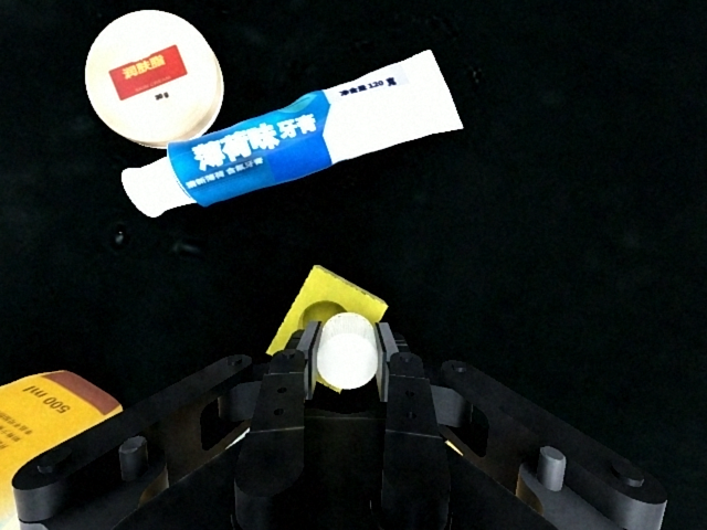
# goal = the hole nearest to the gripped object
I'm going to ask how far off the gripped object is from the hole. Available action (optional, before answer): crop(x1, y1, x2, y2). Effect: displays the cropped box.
crop(260, 250, 430, 420)
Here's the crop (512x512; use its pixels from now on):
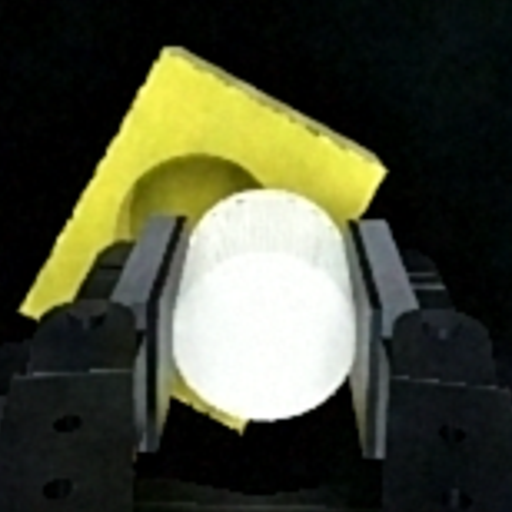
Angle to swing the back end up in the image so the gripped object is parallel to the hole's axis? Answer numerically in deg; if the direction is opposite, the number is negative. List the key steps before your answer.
Leading end at (266, 263)
20 mm back along its center line: (265, 323)
If it were straight, that would be at (264, 297)
The difference has a component of 26.9 px down in the image
At about 6.28 px/mm, that's 26.9 / 6.28 = 4.3 mm
Its back end leans asin(4.3 / 20) = 12° that way, so its leading end points up in the image
Final answer: +12
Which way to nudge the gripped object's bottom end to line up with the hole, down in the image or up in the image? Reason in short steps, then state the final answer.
Leading end at (266, 263), hole at (197, 236)
Gap along the axis ≈ 5.5 mm
Pushed straight in, it lands at (267, 256)
Its miss has a component of 19.6 px down in the image
Scale that way ≈ 5.31 px/mm
Offset = 19.6 / 5.31 = 3.7 mm
Final answer: up
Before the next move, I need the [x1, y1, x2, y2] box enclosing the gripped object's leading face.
[186, 188, 346, 335]
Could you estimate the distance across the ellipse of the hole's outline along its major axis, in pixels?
166 px
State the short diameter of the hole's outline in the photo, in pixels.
164 px
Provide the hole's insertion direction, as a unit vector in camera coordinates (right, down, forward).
[0.00, -0.02, 1.00]
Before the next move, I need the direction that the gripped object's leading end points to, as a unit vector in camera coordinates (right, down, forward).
[-0.01, -0.23, 0.97]
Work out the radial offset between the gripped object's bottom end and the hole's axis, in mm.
13.6 mm
